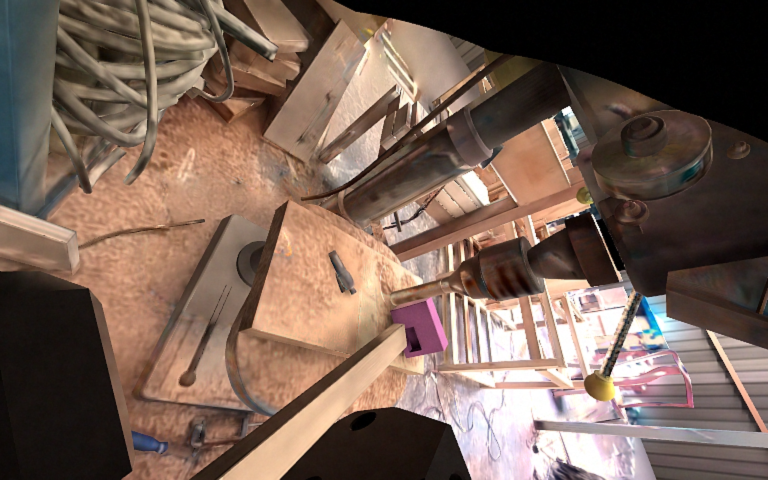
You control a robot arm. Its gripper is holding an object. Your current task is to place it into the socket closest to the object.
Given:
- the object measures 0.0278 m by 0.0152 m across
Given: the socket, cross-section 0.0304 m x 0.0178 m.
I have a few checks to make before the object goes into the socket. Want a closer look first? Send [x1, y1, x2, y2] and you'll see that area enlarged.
[350, 290, 450, 390]
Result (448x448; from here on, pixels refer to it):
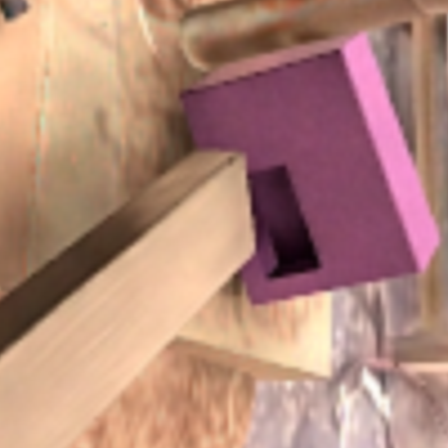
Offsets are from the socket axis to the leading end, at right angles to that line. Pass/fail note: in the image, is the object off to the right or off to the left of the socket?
Off to the left
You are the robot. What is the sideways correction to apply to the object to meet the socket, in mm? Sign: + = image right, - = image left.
+8 mm
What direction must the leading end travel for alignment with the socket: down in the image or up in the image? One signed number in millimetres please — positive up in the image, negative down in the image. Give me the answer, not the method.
-12
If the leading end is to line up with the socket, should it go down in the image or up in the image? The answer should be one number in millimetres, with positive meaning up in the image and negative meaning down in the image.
-12
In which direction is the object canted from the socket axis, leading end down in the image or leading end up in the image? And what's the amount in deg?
0°
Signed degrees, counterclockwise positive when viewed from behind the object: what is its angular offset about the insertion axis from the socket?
-13
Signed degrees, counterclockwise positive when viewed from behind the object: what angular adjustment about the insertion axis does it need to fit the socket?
+13
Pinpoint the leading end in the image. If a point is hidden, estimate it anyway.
(225, 200)
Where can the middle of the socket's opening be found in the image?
(275, 222)
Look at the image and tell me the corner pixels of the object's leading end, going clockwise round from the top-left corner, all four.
(193, 150), (244, 150), (257, 251), (206, 249)
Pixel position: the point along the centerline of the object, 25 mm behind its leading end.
(188, 233)
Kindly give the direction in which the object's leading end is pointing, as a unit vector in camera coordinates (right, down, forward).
[0.43, -0.04, 0.90]
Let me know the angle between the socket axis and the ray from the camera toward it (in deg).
28
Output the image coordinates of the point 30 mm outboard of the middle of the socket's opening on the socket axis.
(238, 263)
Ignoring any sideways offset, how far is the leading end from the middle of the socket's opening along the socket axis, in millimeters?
Hard to tell at this size: roughly 0 to 27 mm. A closer look would help.
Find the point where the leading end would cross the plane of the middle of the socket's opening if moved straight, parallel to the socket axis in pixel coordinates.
(248, 178)
